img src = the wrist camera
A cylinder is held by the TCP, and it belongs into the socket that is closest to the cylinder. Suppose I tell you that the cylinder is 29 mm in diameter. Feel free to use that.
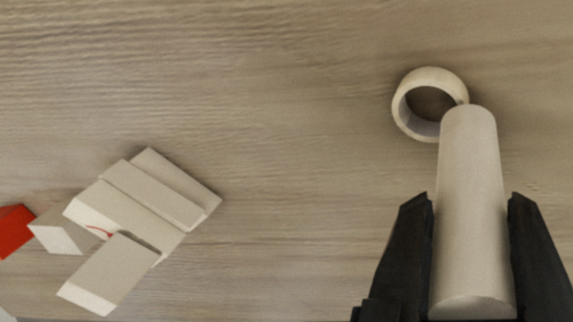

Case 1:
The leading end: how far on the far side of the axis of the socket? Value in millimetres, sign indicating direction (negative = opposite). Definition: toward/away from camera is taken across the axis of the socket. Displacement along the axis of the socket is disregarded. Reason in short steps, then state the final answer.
Leading end at (468, 125), socket at (428, 112)
Gap along the axis ≈ 2.5 mm
Pushed straight in, it lands at (468, 122)
Its miss has a component of 0.9 px away from the camera
Scale that way ≈ 1.53 px/mm
Offset = 0.9 / 1.53 = 0.6 mm
So: 0.6

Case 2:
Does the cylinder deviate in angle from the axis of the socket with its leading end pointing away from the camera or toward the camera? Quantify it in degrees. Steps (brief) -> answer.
Leading end at (468, 125)
50 mm back along its center line: (470, 208)
If it were straight, that would be at (457, 200)
The difference has a component of 5.3 px away from the camera
At about 1.77 px/mm, that's 5.3 / 1.77 = 3.0 mm
Its rear end leans asin(3.0 / 50) = 3° that way, so its leading end points toward the camera
So: toward, 3 deg

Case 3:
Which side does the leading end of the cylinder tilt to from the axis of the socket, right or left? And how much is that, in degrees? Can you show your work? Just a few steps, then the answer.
Leading end at (468, 125)
50 mm back along its center line: (470, 208)
If it were straight, that would be at (457, 200)
The difference has a component of 14.0 px right
At about 2.47 px/mm, that's 14.0 / 2.47 = 5.7 mm
Its rear end leans asin(5.7 / 50) = 7° that way, so its leading end points left
So: left, 7 deg
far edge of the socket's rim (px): (424, 136)
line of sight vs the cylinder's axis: 41 deg
